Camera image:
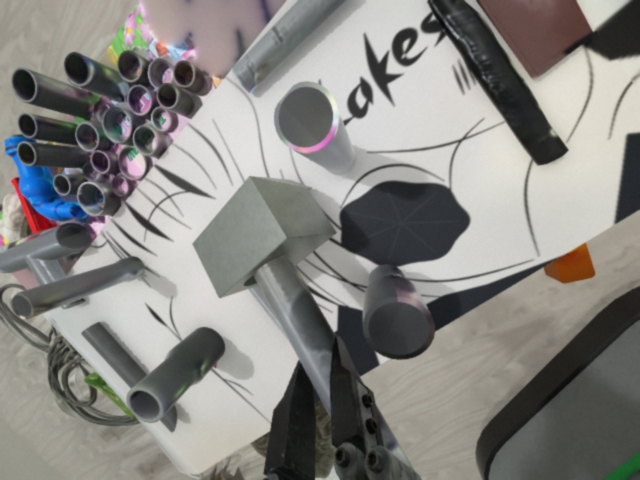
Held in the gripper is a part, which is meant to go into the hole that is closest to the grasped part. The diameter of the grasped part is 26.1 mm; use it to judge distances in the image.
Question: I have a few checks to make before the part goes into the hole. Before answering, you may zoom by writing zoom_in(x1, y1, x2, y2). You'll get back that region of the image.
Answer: zoom_in(170, 170, 400, 400)
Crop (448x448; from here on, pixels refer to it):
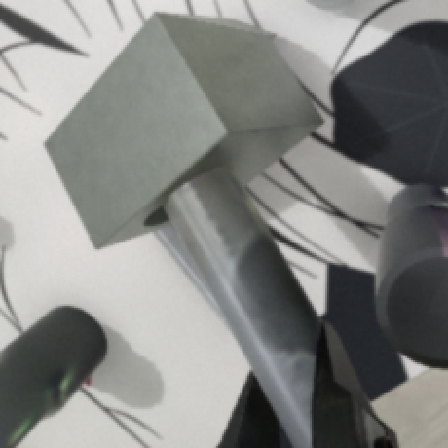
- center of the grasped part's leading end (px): (198, 186)
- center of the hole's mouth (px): (182, 204)
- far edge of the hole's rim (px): (187, 211)
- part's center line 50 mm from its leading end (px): (274, 321)
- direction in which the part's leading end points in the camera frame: [-0.52, -0.83, 0.22]
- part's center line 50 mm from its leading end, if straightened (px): (275, 320)
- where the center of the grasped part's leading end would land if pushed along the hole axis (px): (196, 183)
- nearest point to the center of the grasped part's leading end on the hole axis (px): (184, 207)
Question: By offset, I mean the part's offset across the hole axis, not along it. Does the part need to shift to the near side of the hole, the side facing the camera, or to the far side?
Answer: far
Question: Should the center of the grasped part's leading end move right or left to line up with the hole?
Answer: left
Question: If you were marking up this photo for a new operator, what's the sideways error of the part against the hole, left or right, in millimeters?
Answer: Right, 7.7 mm
